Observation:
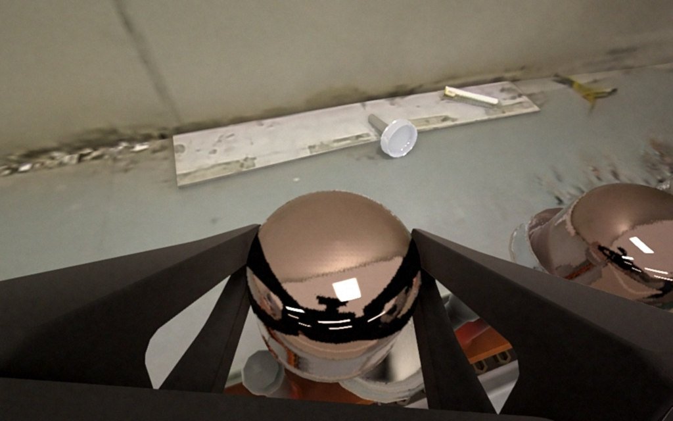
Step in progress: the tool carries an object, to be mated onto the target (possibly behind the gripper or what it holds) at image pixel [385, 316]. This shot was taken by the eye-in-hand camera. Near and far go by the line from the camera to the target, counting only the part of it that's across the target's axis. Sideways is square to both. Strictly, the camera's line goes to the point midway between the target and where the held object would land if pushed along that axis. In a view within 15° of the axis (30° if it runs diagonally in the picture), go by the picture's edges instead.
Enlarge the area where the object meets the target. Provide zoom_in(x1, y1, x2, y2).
zoom_in(130, 31, 520, 421)
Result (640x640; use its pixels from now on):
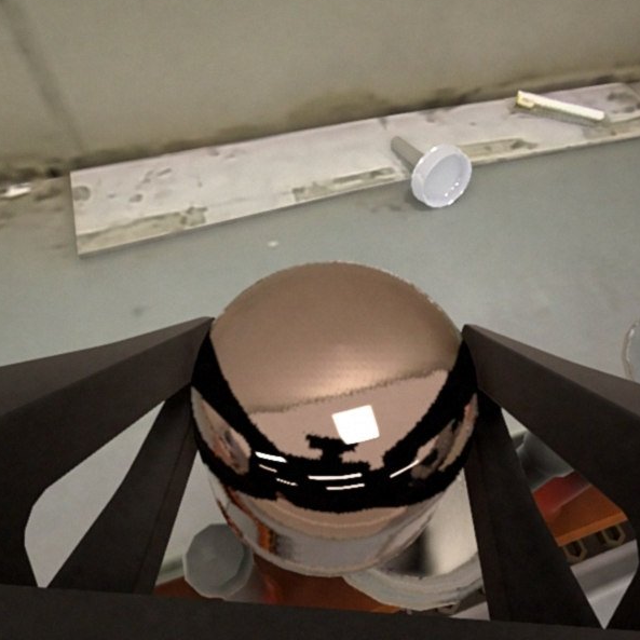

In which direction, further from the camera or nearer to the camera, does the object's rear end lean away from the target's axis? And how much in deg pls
Further, 1 degree

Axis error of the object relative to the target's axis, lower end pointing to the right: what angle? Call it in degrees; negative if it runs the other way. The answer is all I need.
0

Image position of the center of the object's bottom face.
[328, 441]

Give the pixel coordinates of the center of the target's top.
[418, 468]

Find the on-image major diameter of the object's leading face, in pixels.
240 px

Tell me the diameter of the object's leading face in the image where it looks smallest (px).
235 px

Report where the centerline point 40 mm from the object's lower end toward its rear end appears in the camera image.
[339, 354]

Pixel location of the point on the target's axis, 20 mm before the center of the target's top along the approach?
[436, 439]

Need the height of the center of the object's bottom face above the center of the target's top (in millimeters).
4.4 mm

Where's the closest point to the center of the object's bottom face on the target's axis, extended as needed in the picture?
[422, 463]
